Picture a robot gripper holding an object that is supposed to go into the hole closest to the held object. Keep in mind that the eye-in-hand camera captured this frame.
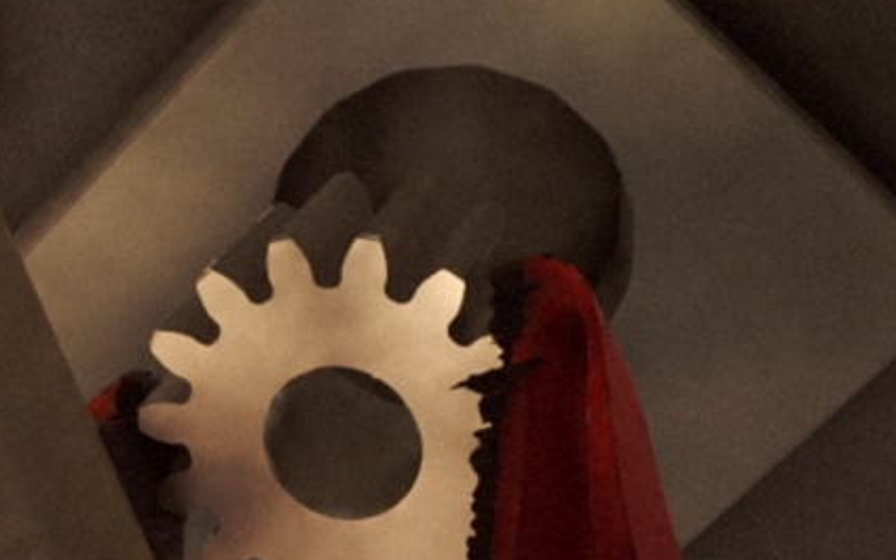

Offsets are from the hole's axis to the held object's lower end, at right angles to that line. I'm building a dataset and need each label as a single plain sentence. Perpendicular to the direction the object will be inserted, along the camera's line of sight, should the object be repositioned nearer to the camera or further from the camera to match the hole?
It should be repositioned nearer to the camera.
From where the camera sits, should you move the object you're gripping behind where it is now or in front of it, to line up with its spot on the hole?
In front
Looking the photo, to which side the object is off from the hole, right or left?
Left
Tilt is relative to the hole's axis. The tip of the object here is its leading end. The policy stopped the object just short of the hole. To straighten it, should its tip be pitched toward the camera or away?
Its tip should be pitched toward the camera.
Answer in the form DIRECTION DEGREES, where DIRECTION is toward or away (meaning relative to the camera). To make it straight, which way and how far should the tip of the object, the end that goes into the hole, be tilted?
toward 4
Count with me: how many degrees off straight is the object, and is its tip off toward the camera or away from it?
4 degrees, away from the camera.
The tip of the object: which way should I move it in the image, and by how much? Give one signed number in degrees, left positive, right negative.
12°
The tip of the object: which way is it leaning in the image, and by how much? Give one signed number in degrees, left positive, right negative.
-12°
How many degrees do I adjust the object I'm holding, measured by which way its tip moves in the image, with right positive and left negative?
-12°
